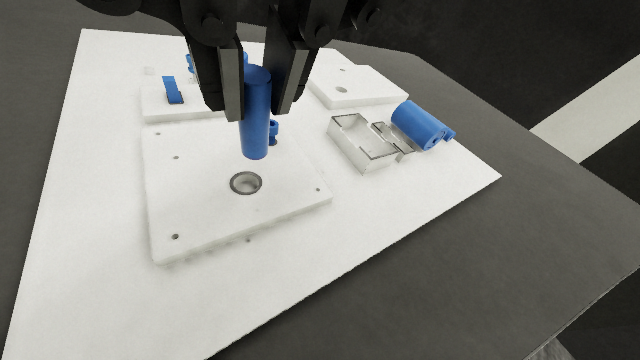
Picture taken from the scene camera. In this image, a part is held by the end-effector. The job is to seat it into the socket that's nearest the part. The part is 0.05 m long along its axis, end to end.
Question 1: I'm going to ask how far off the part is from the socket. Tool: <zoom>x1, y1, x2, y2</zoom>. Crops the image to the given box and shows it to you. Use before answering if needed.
<zoom>190, 20, 390, 220</zoom>
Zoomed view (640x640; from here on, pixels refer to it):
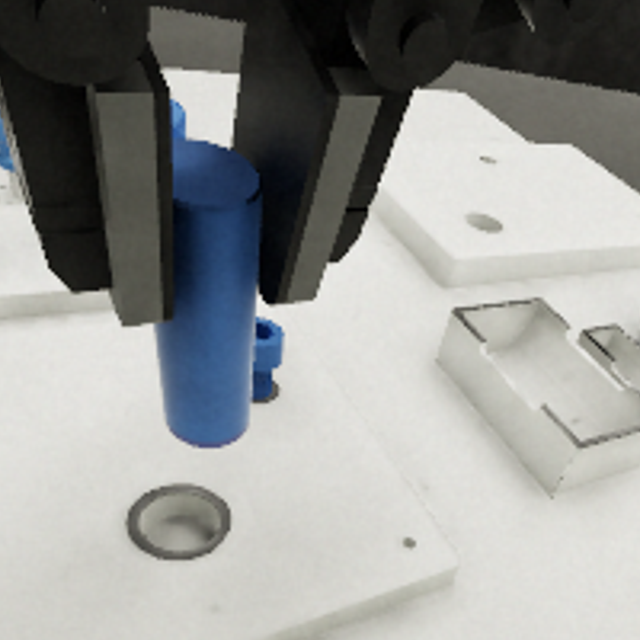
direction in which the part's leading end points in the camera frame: [-0.26, 0.53, 0.81]
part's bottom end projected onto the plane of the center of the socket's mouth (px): (209, 502)
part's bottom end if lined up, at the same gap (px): (174, 435)

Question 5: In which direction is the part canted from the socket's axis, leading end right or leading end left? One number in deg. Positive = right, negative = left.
0
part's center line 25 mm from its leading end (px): (206, 319)

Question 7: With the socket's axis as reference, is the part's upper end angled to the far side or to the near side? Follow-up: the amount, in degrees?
8° to the near side

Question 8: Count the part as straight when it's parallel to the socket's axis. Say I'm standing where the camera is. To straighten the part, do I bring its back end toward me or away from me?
Away
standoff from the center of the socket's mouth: 25 mm

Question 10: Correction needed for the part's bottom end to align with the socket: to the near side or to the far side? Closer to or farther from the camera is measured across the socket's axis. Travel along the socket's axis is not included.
near side
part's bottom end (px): (207, 417)
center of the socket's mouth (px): (180, 520)
